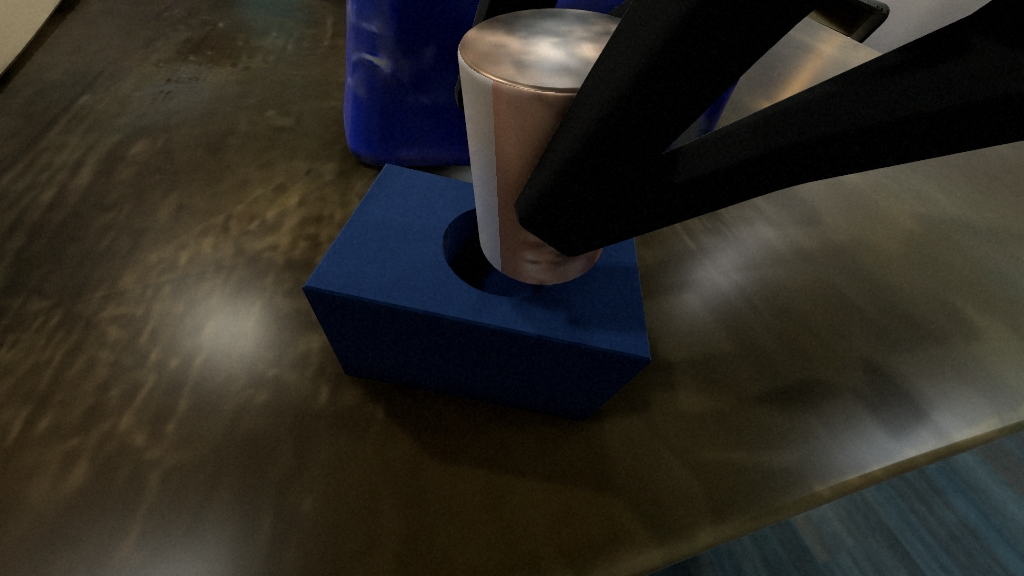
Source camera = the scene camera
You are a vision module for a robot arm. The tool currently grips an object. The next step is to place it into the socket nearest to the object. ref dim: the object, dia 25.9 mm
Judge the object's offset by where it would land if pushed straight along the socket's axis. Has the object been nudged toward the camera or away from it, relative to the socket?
Toward it
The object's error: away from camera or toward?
Toward the camera.
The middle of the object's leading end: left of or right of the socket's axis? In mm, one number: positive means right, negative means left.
+7
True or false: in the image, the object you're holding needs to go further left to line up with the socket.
True
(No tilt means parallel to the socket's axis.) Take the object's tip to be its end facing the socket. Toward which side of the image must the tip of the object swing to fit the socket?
Left
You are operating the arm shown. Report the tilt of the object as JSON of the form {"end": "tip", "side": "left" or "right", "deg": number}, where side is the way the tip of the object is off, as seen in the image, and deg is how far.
{"end": "tip", "side": "right", "deg": 9.4}
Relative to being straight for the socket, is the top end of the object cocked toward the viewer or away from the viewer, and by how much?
Toward the viewer, 5.0°
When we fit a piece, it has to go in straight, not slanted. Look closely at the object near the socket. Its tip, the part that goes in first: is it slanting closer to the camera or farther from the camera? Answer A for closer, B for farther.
B
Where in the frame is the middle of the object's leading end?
(540, 236)
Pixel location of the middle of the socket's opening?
(505, 246)
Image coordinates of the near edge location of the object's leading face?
(530, 285)
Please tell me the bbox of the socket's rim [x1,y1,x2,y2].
[442, 205, 565, 296]
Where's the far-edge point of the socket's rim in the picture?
(517, 209)
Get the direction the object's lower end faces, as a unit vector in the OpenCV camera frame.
[0.00, 0.57, 0.82]
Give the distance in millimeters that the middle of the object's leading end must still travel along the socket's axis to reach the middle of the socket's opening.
10 mm
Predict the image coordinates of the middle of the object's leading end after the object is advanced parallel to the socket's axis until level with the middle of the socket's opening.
(530, 266)
